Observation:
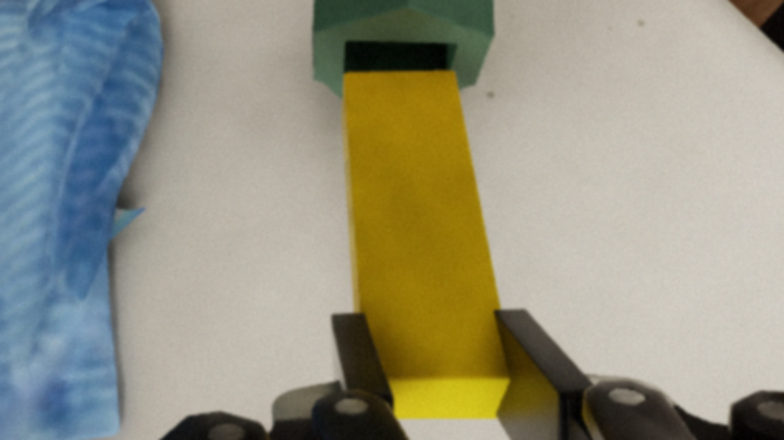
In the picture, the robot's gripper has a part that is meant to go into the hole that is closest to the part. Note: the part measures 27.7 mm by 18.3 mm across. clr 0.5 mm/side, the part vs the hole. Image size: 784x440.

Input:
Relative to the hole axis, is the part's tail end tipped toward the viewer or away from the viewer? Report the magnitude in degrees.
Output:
17 degrees toward
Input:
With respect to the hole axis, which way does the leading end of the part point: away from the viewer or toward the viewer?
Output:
Away
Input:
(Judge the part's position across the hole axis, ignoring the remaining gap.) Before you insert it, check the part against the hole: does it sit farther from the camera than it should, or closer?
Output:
Closer
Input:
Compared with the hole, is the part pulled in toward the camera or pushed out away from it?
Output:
Pulled in
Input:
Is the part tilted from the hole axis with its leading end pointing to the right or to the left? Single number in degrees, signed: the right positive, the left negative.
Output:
-5
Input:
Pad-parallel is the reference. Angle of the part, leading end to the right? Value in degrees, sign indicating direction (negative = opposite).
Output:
3
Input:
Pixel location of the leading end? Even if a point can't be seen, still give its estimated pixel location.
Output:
(396, 95)
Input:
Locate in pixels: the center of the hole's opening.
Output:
(398, 60)
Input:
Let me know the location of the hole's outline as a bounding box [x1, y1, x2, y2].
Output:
[343, 40, 458, 78]
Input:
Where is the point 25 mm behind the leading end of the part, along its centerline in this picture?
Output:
(405, 170)
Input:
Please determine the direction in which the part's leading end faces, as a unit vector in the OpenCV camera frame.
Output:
[0.01, -0.76, 0.65]
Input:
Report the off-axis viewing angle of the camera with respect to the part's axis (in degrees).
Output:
46
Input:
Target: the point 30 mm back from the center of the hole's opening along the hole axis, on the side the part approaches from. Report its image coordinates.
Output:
(397, 164)
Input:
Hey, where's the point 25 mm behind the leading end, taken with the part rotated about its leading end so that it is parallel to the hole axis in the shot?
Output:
(395, 186)
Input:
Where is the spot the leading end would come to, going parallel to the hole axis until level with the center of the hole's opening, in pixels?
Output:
(396, 53)
